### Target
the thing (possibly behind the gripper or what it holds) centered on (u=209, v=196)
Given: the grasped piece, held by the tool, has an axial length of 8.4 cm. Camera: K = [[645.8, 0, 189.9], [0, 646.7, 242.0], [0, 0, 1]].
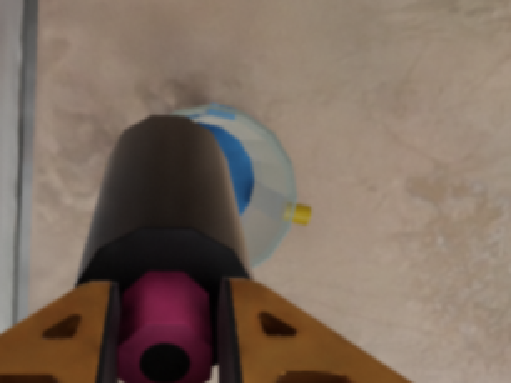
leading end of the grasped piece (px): (167, 172)
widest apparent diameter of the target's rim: 158 px
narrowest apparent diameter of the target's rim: 154 px
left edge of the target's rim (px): (129, 197)
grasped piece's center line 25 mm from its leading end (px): (166, 210)
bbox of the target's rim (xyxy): [129, 117, 286, 274]
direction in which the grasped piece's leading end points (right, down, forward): [-0.03, -0.45, 0.89]
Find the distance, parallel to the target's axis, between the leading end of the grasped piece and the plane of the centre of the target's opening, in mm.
Hard to tell from nearly end-on: about 3 to 22 mm. A side view would help.
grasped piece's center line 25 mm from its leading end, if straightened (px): (167, 178)
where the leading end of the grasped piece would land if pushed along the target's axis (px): (167, 170)
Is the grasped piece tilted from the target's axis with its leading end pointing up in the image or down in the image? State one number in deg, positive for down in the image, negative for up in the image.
-18
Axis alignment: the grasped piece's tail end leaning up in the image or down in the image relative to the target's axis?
down
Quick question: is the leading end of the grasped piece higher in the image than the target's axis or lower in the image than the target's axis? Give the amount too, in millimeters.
7.5 mm higher
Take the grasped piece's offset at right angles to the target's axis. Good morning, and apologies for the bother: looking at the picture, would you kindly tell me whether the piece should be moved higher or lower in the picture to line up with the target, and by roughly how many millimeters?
Lower, by 7.5 mm
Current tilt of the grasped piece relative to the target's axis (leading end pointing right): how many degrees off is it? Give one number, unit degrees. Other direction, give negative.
1
